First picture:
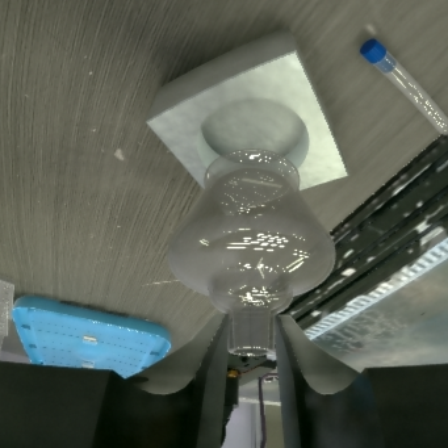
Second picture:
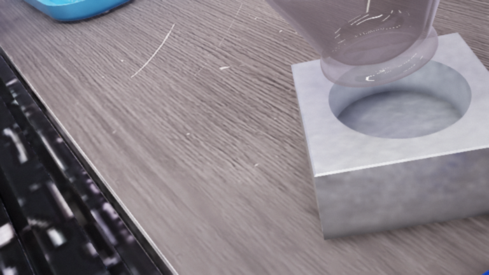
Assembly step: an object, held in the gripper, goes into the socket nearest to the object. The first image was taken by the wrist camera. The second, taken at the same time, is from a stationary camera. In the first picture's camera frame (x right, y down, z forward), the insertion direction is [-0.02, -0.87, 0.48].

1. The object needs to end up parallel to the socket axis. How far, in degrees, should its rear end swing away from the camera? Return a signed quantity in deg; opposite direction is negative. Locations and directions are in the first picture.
-10
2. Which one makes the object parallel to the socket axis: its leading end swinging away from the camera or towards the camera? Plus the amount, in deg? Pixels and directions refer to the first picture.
Away, 10 degrees
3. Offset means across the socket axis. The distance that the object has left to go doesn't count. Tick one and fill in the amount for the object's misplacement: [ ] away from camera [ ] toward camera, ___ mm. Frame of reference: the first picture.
Away from camera, 8 mm
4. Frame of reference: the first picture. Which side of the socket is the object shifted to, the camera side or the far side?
The far side, 8 mm.
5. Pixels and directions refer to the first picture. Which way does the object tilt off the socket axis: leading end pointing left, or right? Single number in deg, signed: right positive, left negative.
1
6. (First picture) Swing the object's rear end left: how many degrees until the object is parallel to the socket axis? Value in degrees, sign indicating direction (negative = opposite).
-1
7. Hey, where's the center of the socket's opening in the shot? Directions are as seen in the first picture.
(253, 145)
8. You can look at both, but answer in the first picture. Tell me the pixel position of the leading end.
(252, 179)
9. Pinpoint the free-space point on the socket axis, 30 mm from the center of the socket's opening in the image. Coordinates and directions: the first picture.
(253, 181)
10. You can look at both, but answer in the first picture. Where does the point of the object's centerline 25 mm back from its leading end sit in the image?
(251, 218)
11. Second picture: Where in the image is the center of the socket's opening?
(397, 93)
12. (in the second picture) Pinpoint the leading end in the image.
(378, 56)
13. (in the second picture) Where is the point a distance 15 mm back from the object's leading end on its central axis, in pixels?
(370, 25)
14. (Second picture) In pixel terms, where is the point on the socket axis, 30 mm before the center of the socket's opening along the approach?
(396, 35)
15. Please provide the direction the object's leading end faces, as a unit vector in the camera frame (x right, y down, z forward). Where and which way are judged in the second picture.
[0.35, 0.77, 0.54]
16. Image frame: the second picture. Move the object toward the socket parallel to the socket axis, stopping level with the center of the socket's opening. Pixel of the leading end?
(379, 91)
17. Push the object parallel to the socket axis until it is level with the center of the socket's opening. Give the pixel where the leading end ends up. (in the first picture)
(252, 157)
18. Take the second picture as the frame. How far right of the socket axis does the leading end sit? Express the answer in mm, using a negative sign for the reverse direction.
-8
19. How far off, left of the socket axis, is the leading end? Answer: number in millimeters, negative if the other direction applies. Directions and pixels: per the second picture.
8
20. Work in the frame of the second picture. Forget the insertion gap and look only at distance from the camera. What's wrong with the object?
Too far from the camera.
